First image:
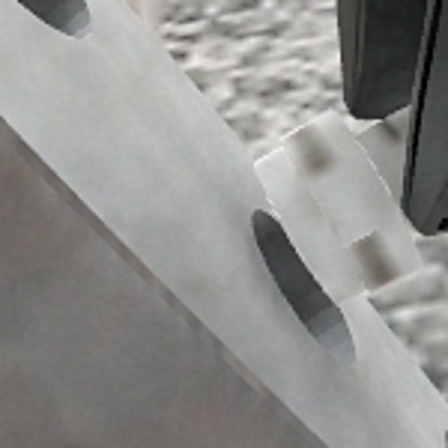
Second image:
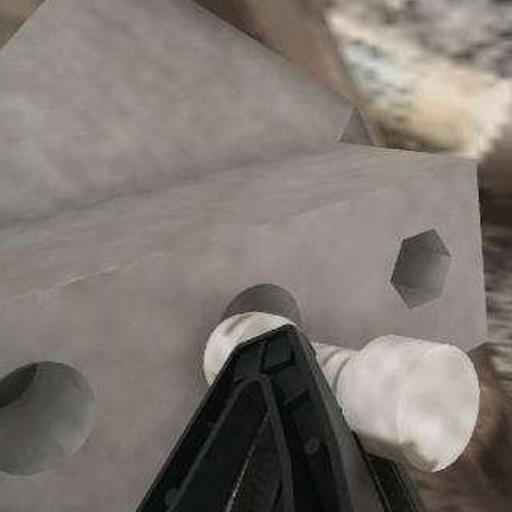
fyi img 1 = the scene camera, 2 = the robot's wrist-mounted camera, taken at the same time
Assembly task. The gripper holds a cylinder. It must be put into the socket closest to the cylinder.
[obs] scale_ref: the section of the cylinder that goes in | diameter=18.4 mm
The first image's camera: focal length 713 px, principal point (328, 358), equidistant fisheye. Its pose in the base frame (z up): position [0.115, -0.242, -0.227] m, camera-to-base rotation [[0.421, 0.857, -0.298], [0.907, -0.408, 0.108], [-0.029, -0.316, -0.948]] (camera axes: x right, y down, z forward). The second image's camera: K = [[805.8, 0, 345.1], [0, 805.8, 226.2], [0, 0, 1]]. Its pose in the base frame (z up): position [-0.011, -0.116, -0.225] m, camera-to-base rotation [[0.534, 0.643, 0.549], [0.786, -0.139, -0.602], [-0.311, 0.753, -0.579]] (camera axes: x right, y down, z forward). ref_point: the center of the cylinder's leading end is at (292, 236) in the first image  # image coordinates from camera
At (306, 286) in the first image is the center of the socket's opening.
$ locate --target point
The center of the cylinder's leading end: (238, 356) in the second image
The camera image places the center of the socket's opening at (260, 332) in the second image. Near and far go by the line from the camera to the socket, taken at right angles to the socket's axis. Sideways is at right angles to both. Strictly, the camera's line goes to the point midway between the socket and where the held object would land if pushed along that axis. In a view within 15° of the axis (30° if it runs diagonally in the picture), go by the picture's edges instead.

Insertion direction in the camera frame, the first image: [-0.83, 0.50, 0.25]
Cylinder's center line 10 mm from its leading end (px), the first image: (377, 187)
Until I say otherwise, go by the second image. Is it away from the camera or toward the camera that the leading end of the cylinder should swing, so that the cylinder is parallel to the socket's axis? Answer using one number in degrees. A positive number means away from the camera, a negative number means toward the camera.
+1
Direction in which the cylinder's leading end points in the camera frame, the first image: [-0.86, 0.49, 0.11]
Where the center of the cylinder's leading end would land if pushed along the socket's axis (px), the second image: (231, 352)
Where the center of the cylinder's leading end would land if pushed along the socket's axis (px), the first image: (269, 251)
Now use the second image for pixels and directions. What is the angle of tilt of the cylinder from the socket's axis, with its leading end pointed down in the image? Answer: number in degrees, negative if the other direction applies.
+8
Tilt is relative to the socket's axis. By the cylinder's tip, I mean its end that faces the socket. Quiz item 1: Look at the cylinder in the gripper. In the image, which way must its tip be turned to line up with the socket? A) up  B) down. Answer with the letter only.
A
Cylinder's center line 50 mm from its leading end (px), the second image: (430, 405)
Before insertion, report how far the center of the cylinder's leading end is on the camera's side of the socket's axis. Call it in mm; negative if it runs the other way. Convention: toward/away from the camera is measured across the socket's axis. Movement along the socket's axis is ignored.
+4
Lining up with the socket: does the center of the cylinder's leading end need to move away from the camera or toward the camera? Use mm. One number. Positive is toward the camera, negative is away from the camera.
-4
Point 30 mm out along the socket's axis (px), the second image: (351, 375)
